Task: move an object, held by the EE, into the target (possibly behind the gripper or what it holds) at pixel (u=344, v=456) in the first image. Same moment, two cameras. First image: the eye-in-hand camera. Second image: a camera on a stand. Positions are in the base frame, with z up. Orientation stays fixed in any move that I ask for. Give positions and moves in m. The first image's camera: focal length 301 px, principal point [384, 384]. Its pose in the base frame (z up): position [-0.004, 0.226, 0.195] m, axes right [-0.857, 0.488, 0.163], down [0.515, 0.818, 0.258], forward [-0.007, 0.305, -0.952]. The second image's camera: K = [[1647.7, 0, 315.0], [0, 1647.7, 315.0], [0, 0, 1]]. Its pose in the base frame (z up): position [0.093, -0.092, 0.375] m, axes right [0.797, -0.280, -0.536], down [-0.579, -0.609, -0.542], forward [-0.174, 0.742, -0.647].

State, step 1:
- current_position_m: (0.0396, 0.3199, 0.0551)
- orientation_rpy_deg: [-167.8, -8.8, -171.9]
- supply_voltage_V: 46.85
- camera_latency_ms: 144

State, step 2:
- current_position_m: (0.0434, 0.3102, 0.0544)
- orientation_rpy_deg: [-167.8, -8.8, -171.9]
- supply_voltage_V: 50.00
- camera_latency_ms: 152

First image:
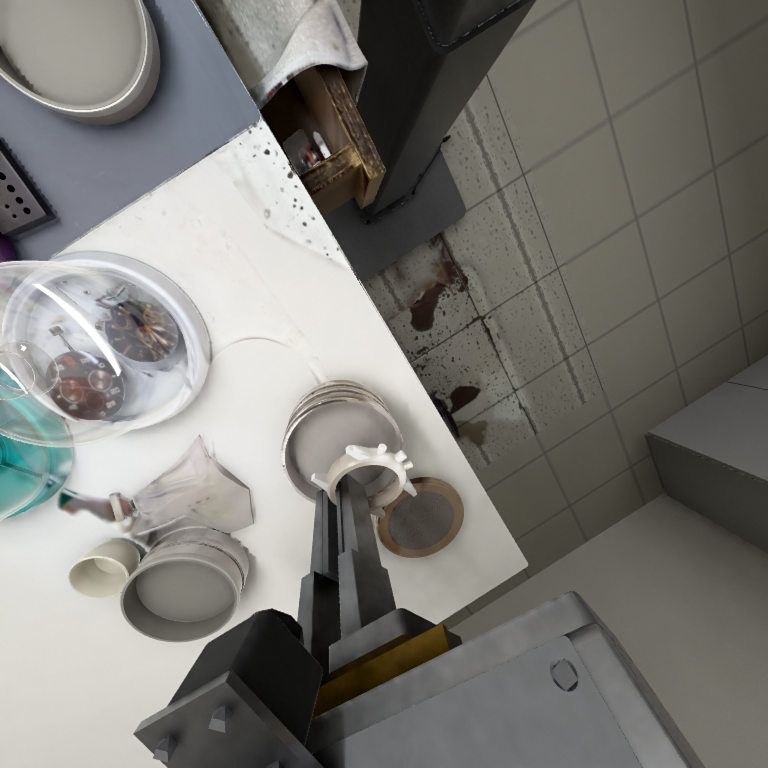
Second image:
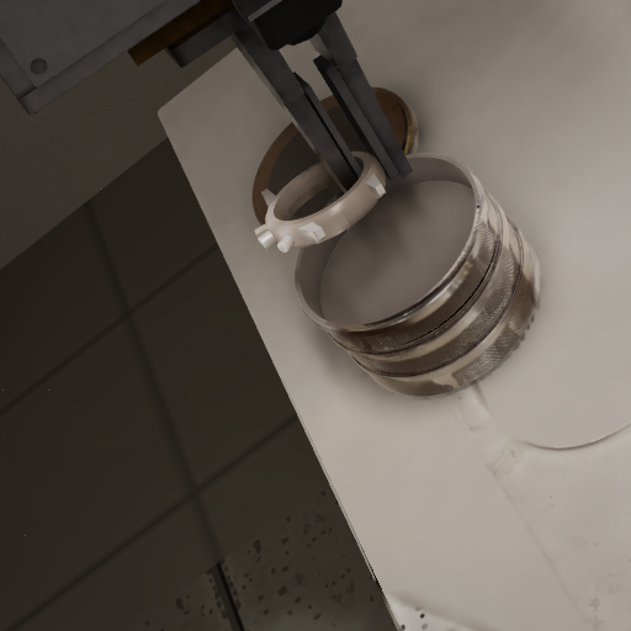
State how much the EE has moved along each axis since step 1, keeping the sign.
(0.0038, -0.0097, -0.0007)
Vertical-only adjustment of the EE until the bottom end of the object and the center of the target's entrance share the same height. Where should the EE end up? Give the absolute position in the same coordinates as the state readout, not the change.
(0.0434, 0.3102, 0.0387)
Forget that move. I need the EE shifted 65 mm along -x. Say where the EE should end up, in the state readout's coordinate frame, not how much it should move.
(-0.0216, 0.3102, 0.0544)
